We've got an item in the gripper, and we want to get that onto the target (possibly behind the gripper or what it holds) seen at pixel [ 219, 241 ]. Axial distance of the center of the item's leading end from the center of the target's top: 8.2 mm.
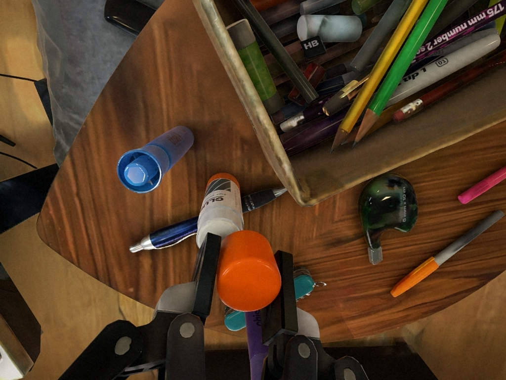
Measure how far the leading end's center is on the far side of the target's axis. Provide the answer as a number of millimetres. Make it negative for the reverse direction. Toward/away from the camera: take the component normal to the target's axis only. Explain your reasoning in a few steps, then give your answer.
Leading end at (244, 254), target at (219, 241)
Gap along the axis ≈ 8.2 mm
Pushed straight on, it lands at (243, 246)
Its miss has a component of 5.8 px to the far side
Scale that way ≈ 1.73 px/mm
Offset = 5.8 / 1.73 = 3.4 mm
Answer: 3.4
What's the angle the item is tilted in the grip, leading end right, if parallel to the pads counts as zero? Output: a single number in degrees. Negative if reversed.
0
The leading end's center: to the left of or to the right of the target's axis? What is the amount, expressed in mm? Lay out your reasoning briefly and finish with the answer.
Leading end at (244, 254), target at (219, 241)
Gap along the axis ≈ 8.2 mm
Pushed straight on, it lands at (243, 246)
Its miss has a component of 23.7 px right
Scale that way ≈ 1.93 px/mm
Offset = 23.7 / 1.93 = 12.3 mm
Answer: 12.3 mm right
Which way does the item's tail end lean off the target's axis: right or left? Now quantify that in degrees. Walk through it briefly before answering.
Leading end at (244, 254)
20 mm back along its center line: (249, 279)
If it were straight, that would be at (247, 278)
The difference has a component of 2.5 px right
At about 2.32 px/mm, that's 2.5 / 2.32 = 1.1 mm
Its tail end leans asin(1.1 / 20) = 3° that way, so its leading end points left
Answer: 3° right
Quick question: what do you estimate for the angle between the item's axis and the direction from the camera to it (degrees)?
33
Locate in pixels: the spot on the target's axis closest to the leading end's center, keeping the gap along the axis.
(219, 249)
